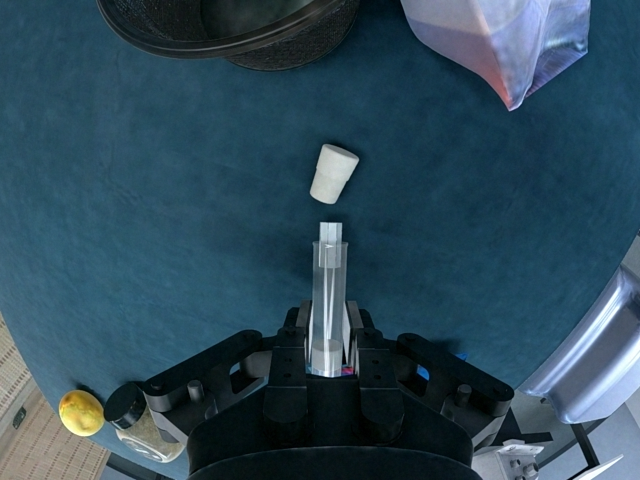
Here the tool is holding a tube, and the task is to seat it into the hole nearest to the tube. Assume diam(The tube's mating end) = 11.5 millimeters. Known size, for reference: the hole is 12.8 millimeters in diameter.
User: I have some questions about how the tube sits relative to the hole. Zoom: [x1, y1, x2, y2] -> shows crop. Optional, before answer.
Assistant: [240, 140, 400, 300]
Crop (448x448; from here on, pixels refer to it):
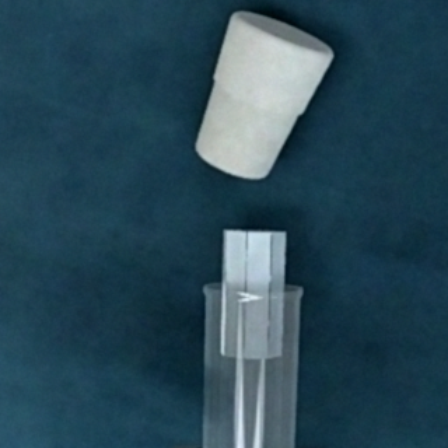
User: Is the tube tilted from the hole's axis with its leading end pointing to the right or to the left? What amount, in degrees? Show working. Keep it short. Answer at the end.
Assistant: Leading end at [254, 231]
30 mm back along its center line: [250, 381]
If it were straight, that would be at [202, 351]
The difference has a component of 52.8 px to the right
At about 4.83 px/mm, that's 52.8 / 4.83 = 10.9 mm
Its rear end leans asin(10.9 / 30) = 21° that way, so its leading end points to the left
=> 21° left
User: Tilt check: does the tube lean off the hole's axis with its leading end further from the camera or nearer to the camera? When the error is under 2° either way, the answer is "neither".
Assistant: Further
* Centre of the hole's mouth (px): [231, 161]
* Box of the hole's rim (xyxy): [199, 145, 262, 177]
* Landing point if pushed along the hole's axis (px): [277, 178]
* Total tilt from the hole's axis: 30°
